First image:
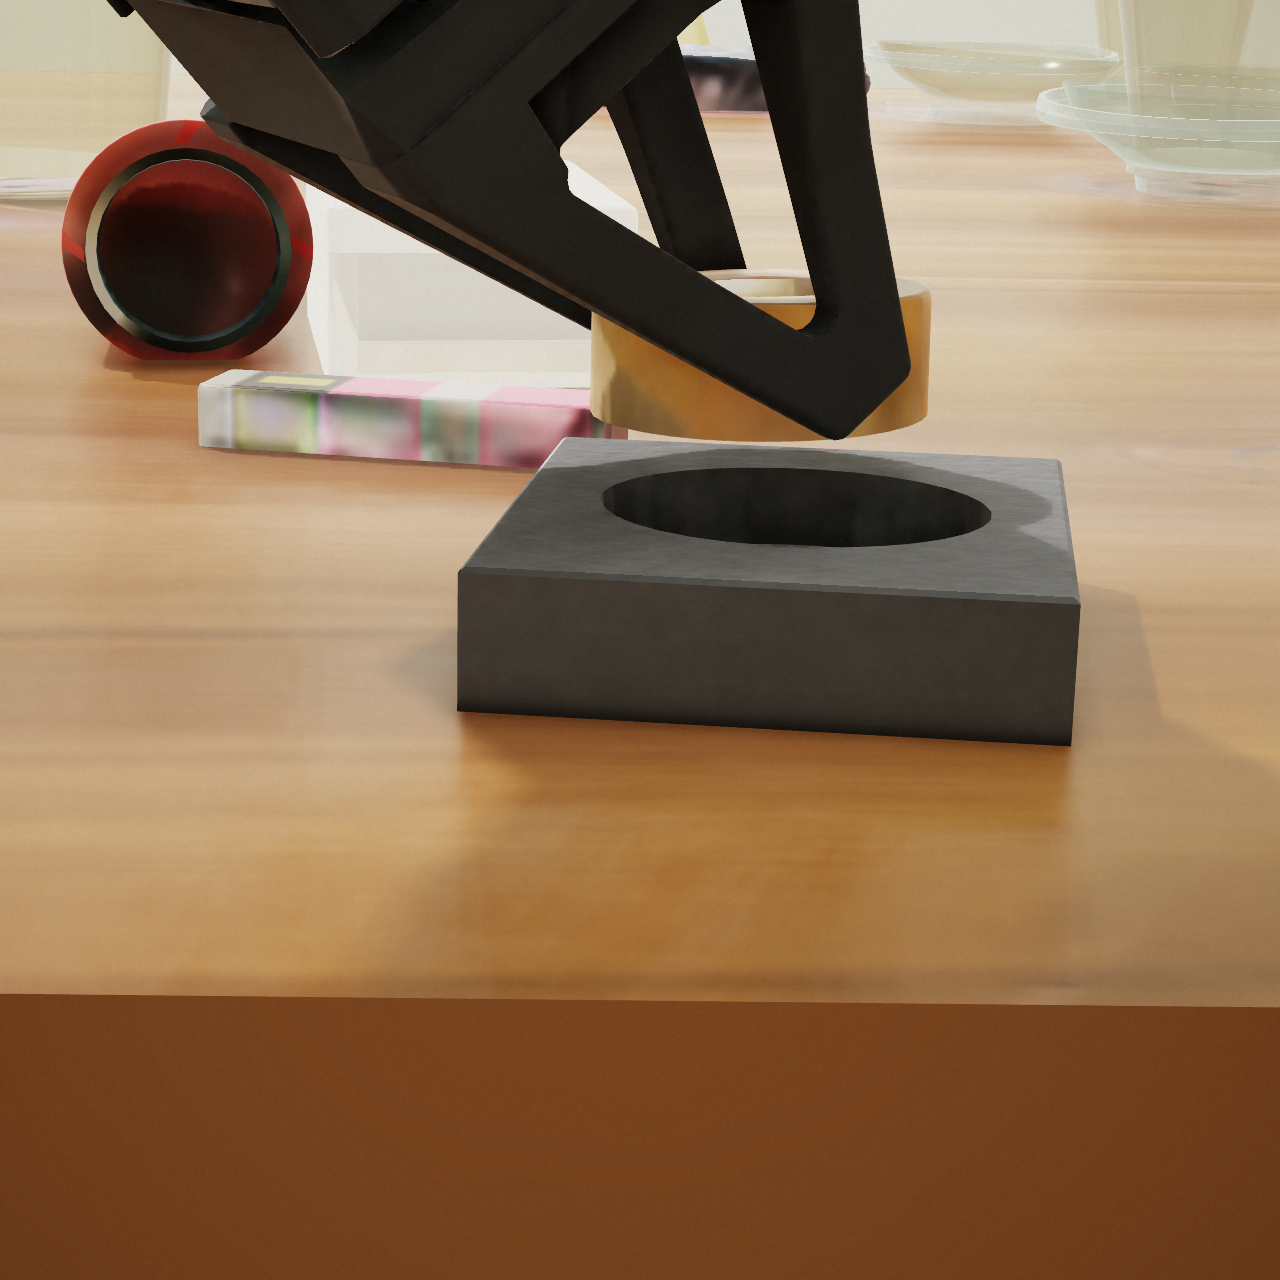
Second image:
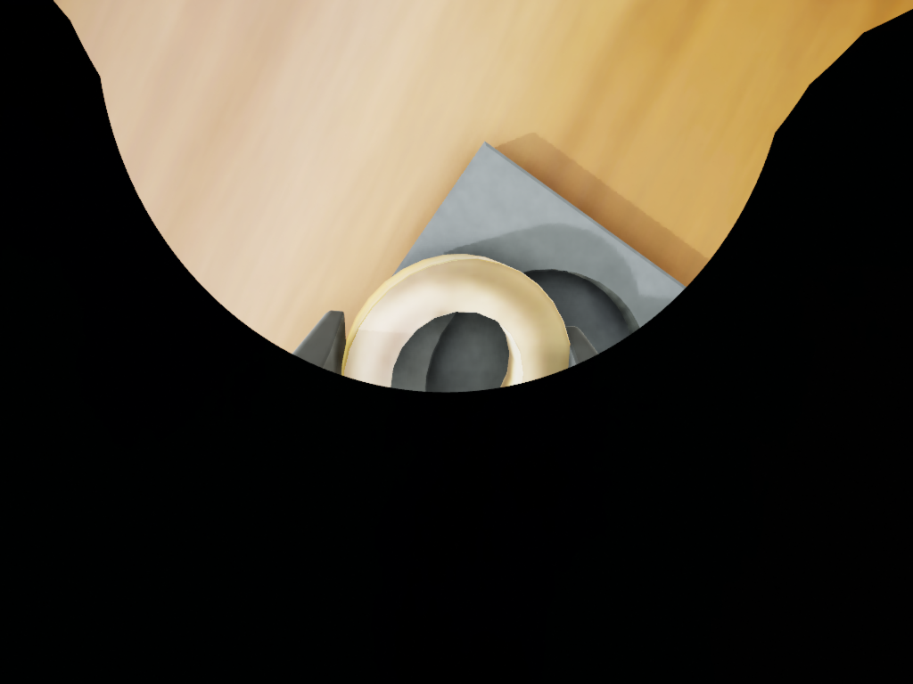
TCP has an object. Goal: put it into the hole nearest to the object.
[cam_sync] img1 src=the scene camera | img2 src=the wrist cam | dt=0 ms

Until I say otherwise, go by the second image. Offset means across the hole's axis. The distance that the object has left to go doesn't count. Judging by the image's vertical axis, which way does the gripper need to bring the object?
Down
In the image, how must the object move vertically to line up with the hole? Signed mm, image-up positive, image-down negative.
-5.7 mm
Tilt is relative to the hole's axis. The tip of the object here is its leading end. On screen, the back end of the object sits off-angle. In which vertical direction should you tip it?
Up
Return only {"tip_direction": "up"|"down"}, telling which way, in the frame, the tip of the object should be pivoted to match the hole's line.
{"tip_direction": "down"}
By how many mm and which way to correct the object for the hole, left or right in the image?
20.0 mm right
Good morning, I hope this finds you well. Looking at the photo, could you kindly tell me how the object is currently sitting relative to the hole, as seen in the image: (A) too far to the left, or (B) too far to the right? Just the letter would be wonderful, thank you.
A
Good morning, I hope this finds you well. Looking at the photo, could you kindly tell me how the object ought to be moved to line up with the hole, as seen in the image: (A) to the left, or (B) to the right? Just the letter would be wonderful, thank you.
B
